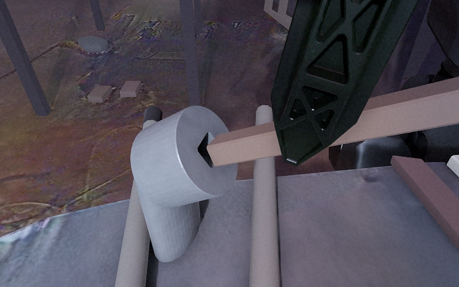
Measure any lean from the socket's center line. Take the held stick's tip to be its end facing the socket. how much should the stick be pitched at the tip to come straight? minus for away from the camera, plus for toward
-2°
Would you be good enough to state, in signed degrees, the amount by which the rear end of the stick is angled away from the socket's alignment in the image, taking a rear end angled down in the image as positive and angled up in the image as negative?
+6°
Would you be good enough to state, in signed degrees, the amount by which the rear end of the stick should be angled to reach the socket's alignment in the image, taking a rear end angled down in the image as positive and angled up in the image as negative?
-6°
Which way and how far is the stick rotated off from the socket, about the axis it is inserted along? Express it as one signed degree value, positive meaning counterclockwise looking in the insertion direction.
-11°
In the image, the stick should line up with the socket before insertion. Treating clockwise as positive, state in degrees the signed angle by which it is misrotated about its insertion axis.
+11°
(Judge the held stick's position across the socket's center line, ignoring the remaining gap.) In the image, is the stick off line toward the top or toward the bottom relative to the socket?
Toward the bottom
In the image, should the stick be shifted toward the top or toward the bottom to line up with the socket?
Toward the top
